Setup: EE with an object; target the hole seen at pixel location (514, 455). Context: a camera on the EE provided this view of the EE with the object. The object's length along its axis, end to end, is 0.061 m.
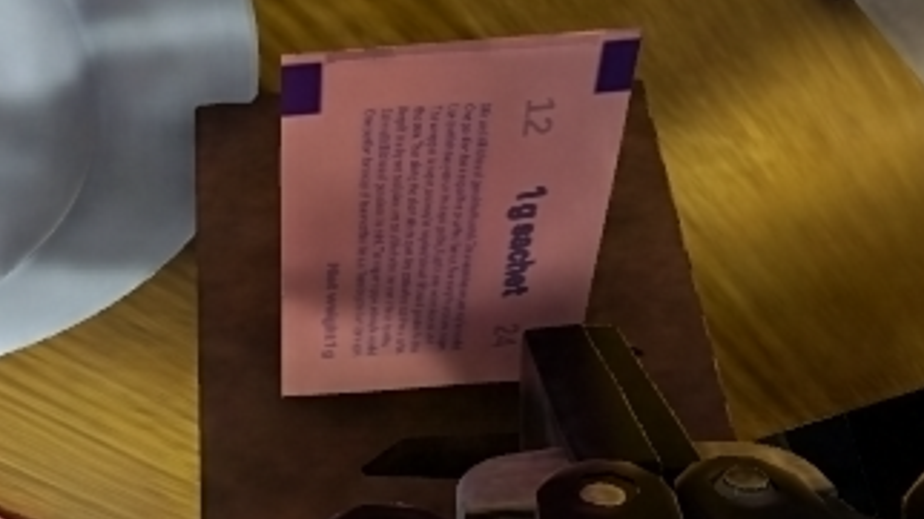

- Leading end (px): [428, 386]
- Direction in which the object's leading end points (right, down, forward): [-0.02, 0.63, 0.77]
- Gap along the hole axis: 10 mm
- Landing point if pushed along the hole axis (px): [422, 424]
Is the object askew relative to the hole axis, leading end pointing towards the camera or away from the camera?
Towards
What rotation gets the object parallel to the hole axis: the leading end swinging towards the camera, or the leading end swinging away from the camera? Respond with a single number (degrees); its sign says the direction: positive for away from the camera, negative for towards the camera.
2
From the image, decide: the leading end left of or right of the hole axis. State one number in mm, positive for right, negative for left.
-12
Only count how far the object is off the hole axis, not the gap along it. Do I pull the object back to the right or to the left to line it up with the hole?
right
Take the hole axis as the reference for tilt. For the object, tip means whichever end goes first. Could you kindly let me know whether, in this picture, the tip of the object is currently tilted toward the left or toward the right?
The tip is tilted toward the right.
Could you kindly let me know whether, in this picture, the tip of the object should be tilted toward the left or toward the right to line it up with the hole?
The tip should be tilted toward the left.
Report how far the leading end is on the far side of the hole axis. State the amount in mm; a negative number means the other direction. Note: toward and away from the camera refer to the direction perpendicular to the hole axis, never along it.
1
